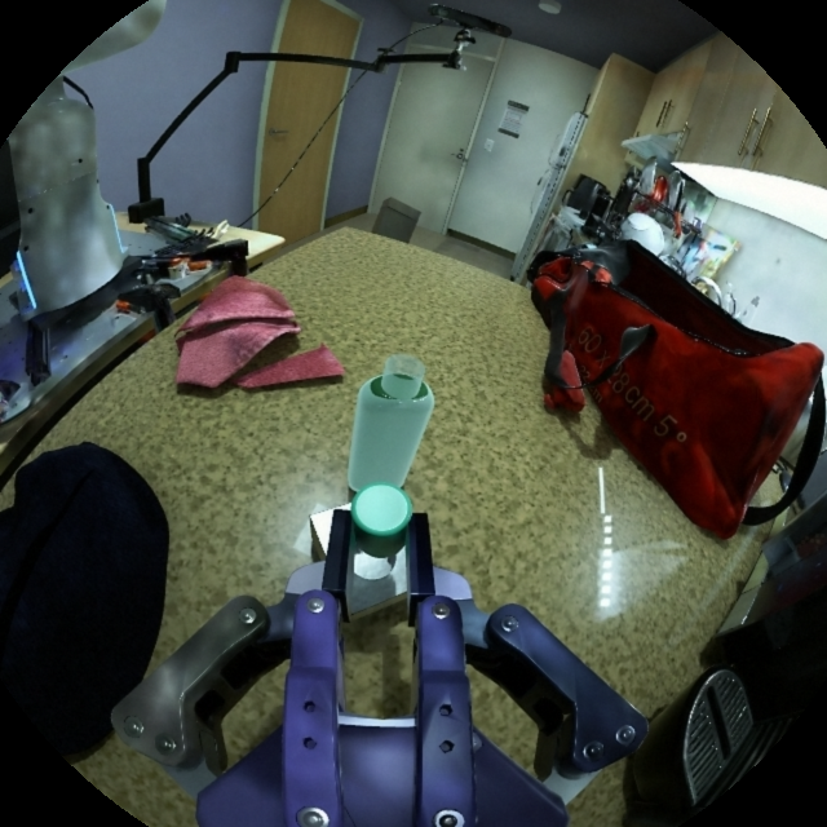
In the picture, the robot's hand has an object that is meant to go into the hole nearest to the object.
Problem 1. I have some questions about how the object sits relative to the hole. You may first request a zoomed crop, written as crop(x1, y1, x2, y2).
crop(320, 490, 450, 620)
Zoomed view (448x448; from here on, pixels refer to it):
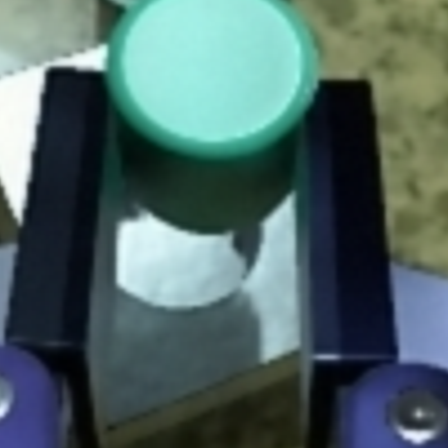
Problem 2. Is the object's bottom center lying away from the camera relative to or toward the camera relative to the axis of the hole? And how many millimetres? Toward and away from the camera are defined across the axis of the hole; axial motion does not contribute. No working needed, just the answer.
Toward, 1 mm
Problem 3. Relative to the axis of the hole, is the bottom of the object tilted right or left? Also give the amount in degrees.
Right, 8°
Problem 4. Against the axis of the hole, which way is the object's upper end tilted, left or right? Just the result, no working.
Left
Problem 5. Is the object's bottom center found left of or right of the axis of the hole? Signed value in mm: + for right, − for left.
1
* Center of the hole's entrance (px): (176, 225)
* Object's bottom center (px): (210, 151)
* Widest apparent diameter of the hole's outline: 176 px
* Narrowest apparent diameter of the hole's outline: 159 px
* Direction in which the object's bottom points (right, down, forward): [-0.08, 0.68, 0.73]
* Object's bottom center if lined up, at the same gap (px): (209, 139)
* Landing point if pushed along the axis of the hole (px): (176, 235)
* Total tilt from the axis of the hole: 8°
